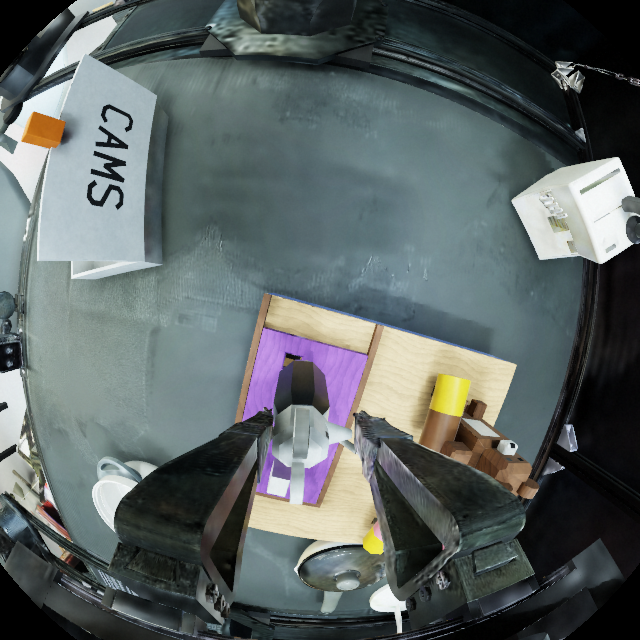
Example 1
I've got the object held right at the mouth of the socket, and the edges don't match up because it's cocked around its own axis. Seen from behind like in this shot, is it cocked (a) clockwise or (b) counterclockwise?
b

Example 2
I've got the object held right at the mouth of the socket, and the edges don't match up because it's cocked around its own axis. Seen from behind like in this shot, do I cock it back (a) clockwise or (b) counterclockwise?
a

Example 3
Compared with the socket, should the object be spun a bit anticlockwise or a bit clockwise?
clockwise

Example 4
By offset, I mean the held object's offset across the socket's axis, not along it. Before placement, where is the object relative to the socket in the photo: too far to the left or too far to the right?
It's too far to the right.

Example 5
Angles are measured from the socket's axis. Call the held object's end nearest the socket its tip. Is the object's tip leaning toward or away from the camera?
It's leaning toward the camera.

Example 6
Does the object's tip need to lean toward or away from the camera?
It needs to lean away from the camera.
